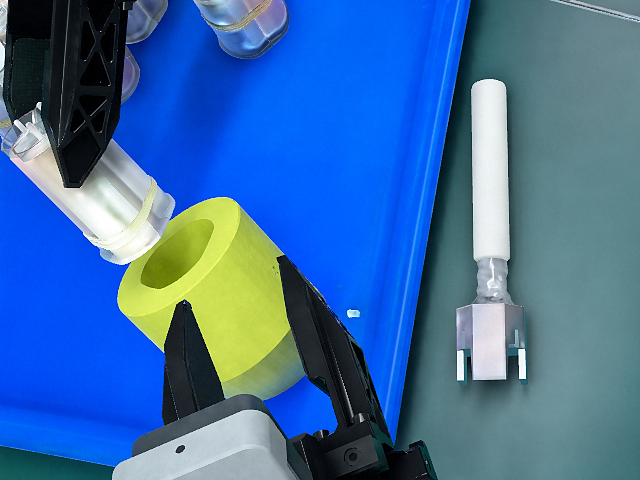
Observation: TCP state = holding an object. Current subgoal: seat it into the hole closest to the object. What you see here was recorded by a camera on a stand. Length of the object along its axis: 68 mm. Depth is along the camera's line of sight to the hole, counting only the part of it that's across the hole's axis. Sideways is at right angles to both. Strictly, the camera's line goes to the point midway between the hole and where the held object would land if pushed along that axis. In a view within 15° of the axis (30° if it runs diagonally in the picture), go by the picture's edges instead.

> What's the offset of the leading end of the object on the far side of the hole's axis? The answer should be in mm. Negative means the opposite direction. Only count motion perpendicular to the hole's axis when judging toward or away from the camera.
4
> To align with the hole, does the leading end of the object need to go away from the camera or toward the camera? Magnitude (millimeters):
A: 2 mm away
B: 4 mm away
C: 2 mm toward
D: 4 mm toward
D
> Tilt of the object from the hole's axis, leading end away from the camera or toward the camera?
away
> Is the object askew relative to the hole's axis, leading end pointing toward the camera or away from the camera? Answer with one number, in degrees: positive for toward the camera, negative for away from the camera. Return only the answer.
-4
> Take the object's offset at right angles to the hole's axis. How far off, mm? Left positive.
4 mm
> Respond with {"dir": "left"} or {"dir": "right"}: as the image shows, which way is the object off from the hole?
{"dir": "left"}
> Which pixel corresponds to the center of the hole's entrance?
(177,254)
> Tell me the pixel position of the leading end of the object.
(138,230)
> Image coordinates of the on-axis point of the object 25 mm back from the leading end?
(99,190)
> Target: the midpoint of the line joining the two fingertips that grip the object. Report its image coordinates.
(54,178)
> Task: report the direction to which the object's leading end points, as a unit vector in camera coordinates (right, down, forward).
[0.56, 0.64, 0.52]
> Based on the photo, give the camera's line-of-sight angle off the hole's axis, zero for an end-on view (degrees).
66°
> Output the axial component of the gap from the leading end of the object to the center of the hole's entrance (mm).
18 mm
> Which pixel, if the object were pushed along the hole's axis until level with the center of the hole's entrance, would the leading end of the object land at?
(166,258)
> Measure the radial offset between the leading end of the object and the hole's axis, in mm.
6 mm
